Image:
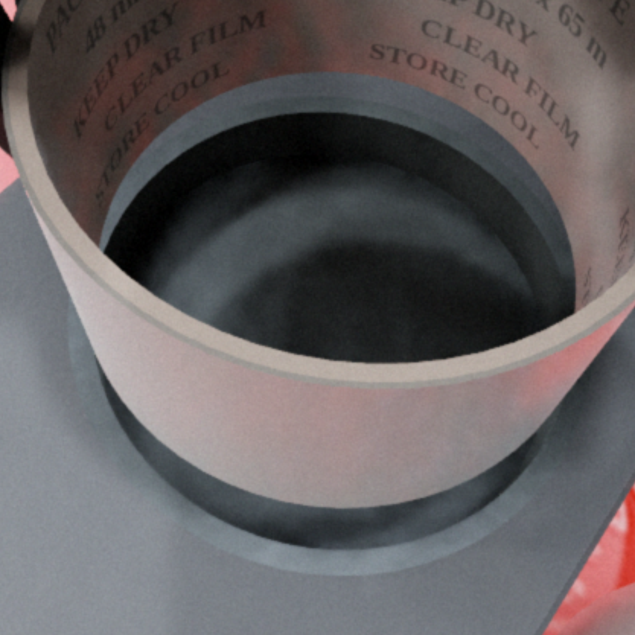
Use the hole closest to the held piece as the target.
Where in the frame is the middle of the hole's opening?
[340, 306]
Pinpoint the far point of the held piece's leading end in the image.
[390, 67]
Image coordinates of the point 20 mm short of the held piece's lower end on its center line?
[352, 185]
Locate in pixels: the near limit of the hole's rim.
[282, 543]
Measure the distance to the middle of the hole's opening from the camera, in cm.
16.2 cm
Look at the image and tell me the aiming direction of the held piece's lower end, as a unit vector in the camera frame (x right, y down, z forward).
[-0.10, 0.44, 0.89]
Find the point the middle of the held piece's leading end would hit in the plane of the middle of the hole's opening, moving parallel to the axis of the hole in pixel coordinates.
[331, 304]
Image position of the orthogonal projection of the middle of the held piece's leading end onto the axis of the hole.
[352, 259]
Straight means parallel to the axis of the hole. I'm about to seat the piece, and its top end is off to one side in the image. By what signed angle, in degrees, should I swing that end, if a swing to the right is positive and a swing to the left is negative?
3°
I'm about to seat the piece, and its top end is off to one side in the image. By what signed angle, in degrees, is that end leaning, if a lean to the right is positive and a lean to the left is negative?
-3°
